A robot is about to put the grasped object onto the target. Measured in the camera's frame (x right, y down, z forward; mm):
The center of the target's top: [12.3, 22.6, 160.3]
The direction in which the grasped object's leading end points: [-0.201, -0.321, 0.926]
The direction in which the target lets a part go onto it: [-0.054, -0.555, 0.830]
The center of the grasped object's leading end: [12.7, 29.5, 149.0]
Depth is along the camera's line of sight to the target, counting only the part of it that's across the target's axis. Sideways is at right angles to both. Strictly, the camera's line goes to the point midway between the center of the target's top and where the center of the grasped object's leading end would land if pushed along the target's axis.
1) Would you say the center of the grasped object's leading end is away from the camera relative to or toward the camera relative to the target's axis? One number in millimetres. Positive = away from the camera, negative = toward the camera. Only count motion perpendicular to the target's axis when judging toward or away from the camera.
-1
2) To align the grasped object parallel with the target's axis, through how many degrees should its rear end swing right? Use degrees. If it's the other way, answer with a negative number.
-11
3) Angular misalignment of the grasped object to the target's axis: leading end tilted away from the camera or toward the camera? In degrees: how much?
Away, 13°
